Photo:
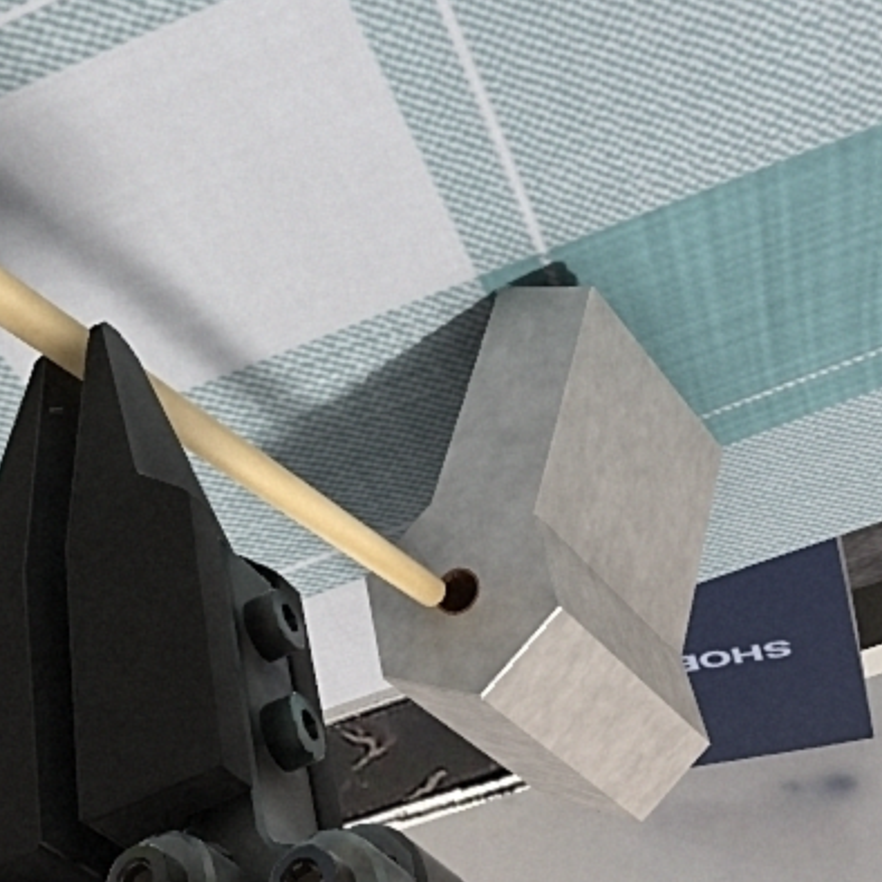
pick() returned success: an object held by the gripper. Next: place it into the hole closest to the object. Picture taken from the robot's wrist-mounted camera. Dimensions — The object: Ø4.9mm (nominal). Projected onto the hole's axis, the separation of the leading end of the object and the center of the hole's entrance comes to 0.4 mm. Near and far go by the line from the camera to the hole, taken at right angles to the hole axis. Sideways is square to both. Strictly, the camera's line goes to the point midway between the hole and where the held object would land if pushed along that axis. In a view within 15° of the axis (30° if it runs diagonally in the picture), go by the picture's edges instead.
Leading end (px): (431, 591)
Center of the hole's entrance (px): (457, 591)
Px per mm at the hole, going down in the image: 6.5
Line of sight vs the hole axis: 36 degrees
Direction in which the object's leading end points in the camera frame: [0.50, 0.44, 0.75]
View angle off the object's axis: 26 degrees
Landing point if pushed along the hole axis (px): (433, 592)
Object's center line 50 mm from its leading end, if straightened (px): (255, 445)

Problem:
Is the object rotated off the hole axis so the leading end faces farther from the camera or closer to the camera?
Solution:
Farther

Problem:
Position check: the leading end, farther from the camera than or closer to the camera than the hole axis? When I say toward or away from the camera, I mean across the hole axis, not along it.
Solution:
Farther

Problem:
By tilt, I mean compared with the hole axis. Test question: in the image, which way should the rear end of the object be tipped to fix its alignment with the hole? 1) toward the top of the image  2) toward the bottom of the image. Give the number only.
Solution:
1
